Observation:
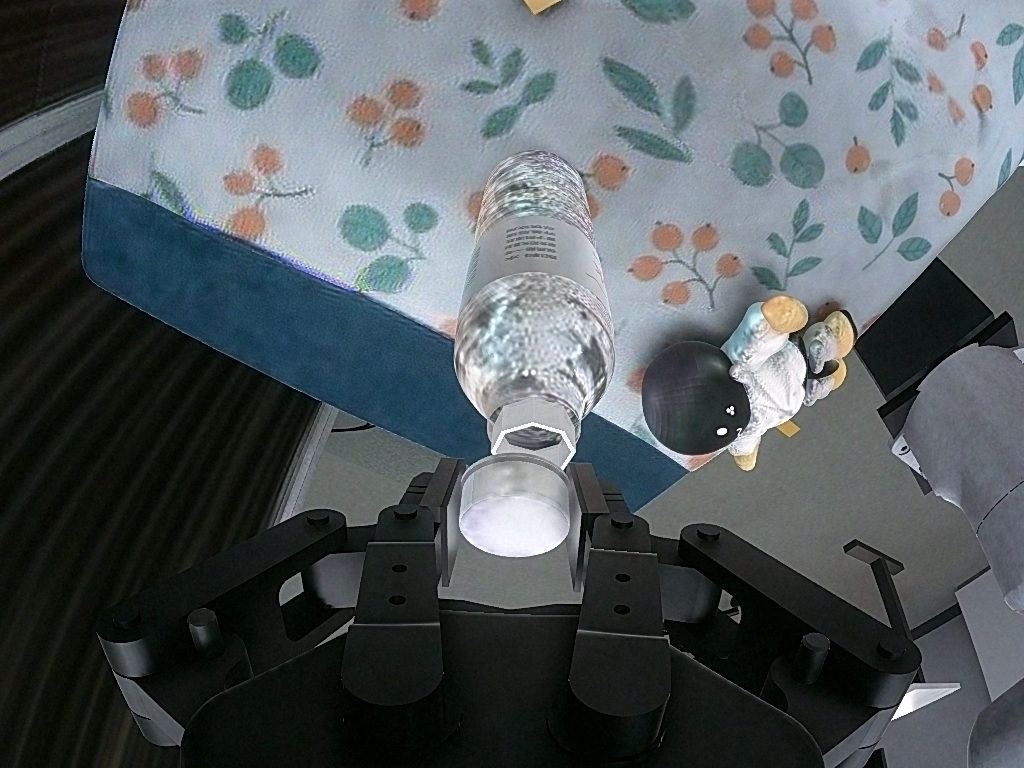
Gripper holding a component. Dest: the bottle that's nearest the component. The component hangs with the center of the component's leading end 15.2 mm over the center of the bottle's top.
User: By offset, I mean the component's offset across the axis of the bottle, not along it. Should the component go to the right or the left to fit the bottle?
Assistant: It should go to the right.
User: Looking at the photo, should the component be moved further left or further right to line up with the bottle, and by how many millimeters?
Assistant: Further right, 5 mm
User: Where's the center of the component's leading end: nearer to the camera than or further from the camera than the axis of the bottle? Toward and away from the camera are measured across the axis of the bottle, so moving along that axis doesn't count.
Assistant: Nearer
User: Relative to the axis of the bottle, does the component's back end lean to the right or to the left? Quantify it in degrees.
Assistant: 0°
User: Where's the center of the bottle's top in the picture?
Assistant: [533, 452]
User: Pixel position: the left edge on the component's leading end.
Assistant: [460, 487]
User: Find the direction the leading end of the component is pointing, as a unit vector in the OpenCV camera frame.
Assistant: [0.03, -0.64, 0.77]
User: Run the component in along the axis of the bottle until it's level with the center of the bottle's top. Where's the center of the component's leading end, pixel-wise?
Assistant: [517, 449]
